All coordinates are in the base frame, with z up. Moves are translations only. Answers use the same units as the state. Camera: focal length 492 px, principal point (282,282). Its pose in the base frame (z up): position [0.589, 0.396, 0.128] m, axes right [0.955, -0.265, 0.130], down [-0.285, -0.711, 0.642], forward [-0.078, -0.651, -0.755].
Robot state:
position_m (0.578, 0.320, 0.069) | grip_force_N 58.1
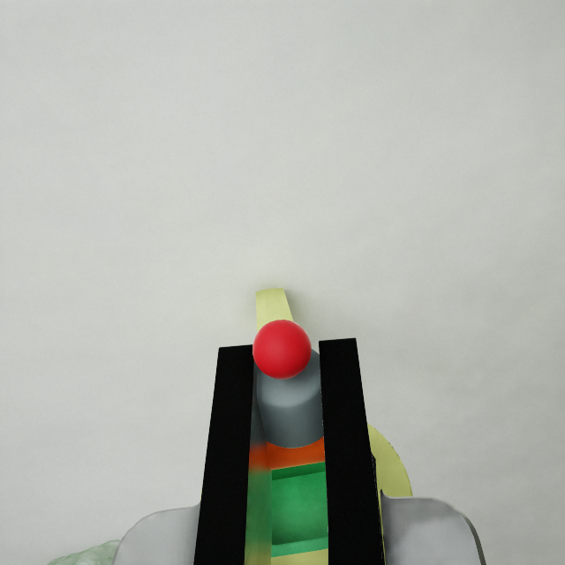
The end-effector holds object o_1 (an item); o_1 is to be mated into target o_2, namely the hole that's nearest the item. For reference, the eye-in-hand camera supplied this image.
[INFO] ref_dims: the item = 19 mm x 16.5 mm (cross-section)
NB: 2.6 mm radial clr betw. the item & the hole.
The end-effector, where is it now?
(0.578, 0.320, 0.069)
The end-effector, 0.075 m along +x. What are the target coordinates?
(0.653, 0.320, 0.069)
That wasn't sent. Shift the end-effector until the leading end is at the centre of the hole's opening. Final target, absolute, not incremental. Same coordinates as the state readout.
(0.573, 0.297, 0.069)
